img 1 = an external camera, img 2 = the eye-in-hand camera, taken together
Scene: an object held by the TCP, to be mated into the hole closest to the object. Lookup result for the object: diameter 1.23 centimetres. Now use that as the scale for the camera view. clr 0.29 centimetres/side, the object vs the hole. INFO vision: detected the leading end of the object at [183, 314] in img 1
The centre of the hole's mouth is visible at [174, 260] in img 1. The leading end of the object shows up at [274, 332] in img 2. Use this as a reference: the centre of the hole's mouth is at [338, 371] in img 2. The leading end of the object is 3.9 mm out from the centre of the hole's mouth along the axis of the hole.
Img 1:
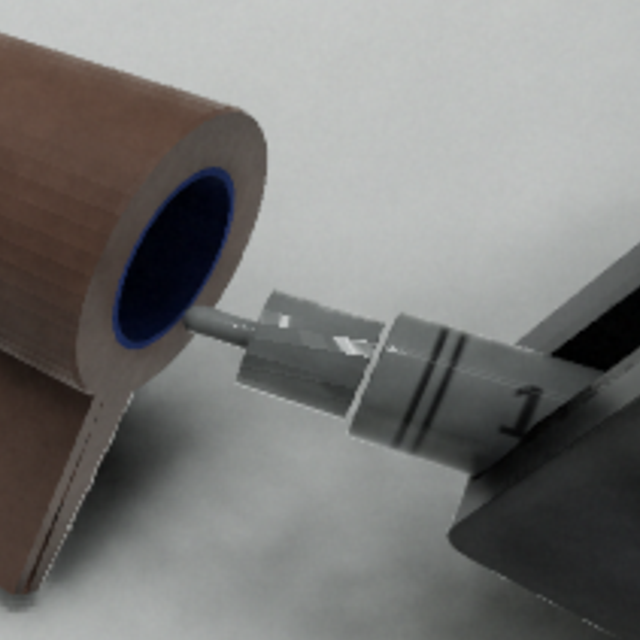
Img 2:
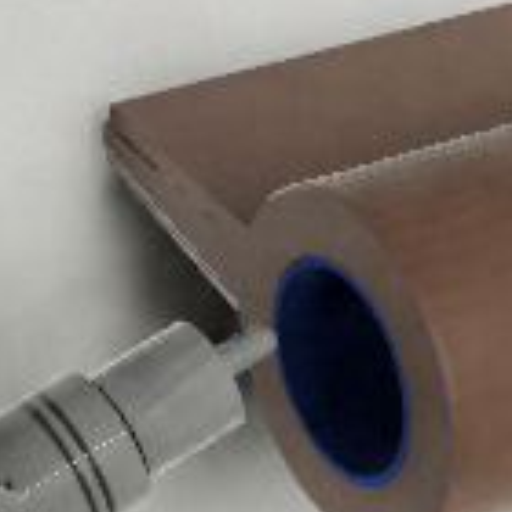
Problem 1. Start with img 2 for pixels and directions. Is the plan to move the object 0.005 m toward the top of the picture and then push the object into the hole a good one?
No. That move goes the wrong way. Tilt the object's tail end 13° toward the top of the picture and 8° to the near side, pivoting on its leading end. Shift the object 0.005 m toward the bottom of the picture. Then push it straight in.
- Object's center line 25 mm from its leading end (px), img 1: [478, 407]
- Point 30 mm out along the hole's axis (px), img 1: [502, 396]
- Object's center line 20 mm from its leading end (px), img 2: [73, 456]
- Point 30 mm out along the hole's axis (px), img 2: [14, 477]
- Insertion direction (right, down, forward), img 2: [0.88, -0.22, 0.41]
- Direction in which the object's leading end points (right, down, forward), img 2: [0.83, -0.47, 0.30]
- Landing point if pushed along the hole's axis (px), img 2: [314, 319]
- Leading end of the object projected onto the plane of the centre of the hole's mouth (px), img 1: [146, 298]

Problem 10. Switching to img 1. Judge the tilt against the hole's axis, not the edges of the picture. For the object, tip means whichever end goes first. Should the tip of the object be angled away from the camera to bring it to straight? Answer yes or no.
yes

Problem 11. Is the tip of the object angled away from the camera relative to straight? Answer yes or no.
no
